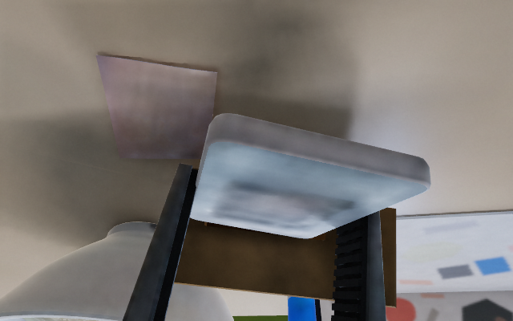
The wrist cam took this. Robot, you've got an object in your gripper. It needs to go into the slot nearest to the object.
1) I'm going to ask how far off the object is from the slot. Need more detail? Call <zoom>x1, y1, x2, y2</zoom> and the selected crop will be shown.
<zoom>170, 40, 430, 300</zoom>
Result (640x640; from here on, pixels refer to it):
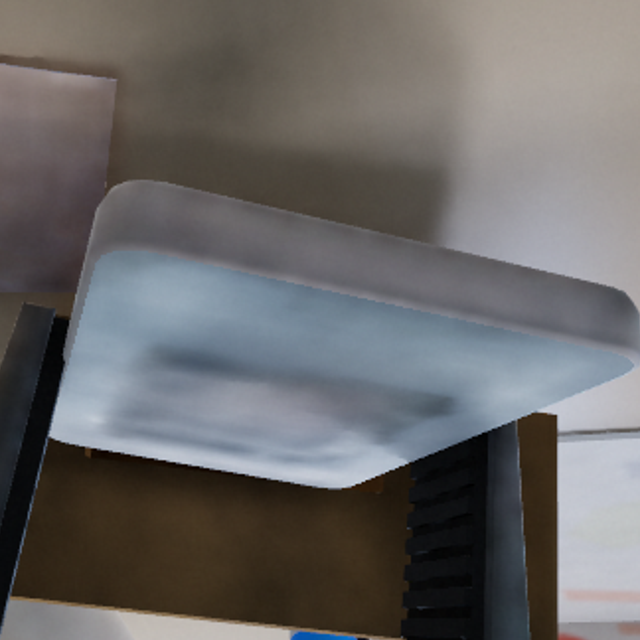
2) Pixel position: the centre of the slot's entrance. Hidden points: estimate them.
[238, 452]
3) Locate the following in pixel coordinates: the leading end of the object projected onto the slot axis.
[240, 451]
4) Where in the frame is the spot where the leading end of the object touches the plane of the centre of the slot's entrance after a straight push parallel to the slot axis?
[197, 449]
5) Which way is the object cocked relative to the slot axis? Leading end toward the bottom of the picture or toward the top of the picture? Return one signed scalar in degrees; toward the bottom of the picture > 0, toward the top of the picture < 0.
7
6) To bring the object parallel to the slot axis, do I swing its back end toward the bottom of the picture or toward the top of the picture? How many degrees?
7° down
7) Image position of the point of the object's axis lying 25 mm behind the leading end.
[230, 419]
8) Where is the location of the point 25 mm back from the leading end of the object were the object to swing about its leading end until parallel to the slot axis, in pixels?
[213, 435]
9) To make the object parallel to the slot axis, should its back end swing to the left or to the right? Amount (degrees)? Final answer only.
7° left
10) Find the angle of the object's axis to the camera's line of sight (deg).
17
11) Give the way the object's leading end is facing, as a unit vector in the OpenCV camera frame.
[-0.24, 0.36, 0.90]
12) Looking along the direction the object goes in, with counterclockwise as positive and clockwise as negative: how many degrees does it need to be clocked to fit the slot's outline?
2°
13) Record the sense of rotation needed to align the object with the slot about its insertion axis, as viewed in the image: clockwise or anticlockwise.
anticlockwise
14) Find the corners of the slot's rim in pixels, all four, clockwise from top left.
[90, 411], [385, 449], [383, 493], [83, 456]
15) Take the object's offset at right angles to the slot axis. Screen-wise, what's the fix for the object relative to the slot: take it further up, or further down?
Take it further down on the screen.
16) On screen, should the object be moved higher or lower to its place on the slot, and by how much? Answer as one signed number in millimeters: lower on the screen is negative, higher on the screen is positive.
-0.7 mm
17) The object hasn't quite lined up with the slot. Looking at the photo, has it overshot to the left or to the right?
It has overshot to the left.
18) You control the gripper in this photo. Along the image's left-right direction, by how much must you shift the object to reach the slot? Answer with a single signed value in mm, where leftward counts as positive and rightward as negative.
-8.6 mm
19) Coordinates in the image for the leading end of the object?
[199, 447]
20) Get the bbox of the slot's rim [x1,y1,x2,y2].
[83, 411, 385, 493]
